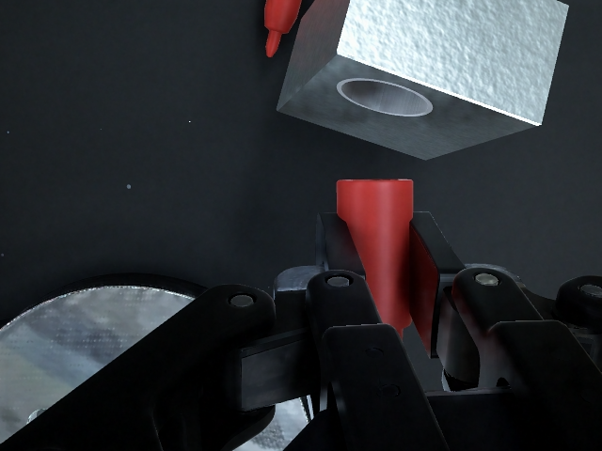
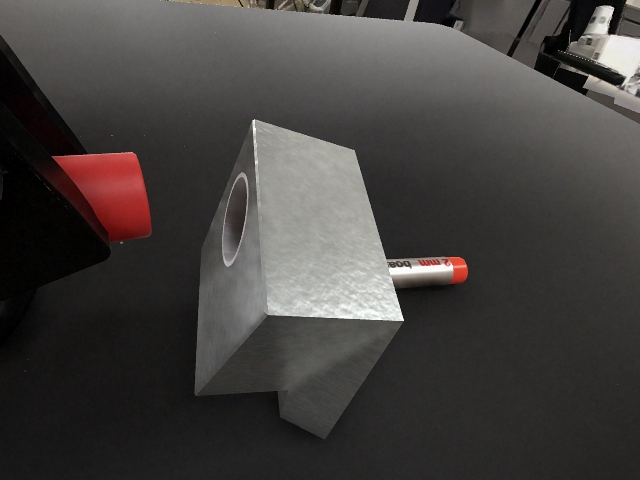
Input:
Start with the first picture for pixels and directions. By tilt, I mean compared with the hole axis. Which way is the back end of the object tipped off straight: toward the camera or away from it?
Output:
The back end is tipped away from the camera.
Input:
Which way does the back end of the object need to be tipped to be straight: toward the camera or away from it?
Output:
The back end needs to be tipped toward the camera.
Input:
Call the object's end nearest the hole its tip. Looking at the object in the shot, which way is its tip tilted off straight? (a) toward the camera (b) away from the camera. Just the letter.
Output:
a
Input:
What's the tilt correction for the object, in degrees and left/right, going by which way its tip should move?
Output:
15° right
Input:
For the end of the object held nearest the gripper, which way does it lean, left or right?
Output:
right
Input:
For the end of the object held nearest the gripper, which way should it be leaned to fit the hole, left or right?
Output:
left
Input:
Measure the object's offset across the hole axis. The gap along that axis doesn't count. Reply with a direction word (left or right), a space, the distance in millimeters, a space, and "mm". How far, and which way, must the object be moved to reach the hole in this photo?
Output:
left 2.9 mm
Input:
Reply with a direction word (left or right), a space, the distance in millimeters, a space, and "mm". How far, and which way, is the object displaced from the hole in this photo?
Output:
right 2.9 mm
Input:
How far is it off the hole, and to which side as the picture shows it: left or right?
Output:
2.9 mm to the right
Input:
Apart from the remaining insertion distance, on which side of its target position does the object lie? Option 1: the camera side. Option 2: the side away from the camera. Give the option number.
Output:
1
